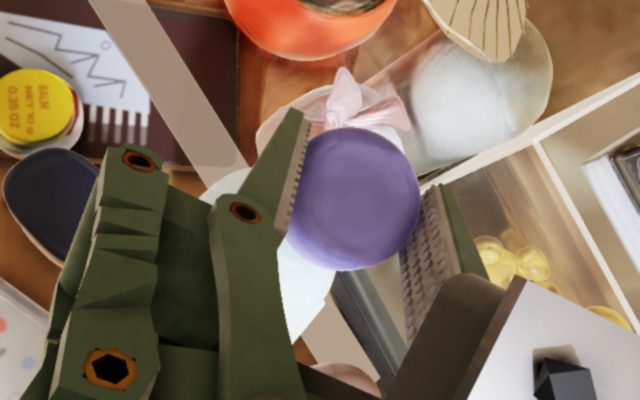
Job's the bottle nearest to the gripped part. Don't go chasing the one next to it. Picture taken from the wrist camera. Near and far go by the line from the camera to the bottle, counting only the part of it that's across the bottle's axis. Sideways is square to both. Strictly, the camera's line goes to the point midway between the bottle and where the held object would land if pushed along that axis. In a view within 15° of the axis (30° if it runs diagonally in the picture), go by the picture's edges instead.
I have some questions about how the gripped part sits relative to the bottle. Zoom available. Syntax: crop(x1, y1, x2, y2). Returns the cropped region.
crop(140, 70, 430, 360)
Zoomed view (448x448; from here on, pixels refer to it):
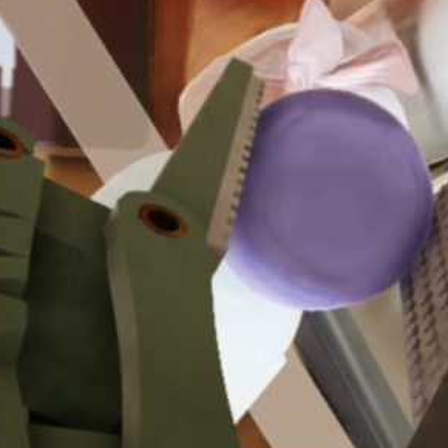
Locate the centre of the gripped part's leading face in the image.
[310, 206]
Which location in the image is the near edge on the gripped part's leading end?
[222, 256]
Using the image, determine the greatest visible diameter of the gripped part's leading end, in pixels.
209
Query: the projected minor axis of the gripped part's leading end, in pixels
196
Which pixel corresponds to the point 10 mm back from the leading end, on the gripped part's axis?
[325, 197]
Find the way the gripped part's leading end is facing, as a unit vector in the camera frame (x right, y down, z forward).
[-0.25, 0.17, 0.95]
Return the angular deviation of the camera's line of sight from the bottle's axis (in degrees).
22
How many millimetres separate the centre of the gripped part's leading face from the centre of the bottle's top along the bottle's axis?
28.8 mm
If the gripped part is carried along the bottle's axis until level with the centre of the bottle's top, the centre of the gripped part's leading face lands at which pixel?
[263, 233]
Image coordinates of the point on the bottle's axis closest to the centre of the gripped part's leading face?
[293, 214]
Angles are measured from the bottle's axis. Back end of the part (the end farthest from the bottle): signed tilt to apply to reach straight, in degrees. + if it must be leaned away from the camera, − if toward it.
7°
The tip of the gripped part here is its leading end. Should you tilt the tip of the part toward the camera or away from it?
toward
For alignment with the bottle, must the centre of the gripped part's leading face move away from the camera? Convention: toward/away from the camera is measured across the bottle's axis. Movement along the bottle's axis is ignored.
no
